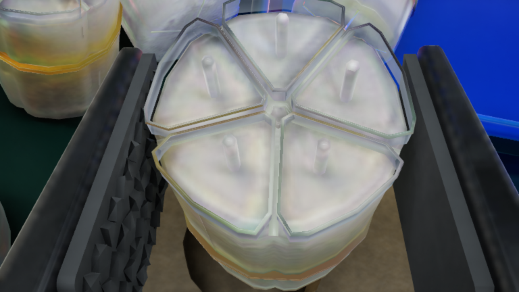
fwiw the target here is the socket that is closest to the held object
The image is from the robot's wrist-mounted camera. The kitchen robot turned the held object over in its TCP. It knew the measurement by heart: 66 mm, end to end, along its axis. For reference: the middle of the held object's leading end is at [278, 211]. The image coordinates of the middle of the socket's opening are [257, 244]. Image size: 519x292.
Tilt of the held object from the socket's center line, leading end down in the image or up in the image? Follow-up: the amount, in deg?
Down, 0.1 degrees

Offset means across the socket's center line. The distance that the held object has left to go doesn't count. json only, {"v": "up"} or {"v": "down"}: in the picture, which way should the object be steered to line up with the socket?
{"v": "down"}

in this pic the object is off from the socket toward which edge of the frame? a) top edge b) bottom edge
a

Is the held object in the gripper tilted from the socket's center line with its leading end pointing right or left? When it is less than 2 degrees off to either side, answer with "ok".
Right

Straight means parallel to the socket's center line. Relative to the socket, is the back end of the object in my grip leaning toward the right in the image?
No
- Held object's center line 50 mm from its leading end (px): [278, 127]
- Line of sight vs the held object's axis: 15.6 degrees
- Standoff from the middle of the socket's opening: 22 mm
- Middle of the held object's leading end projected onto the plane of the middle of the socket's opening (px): [258, 232]
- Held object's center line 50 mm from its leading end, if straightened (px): [353, 130]
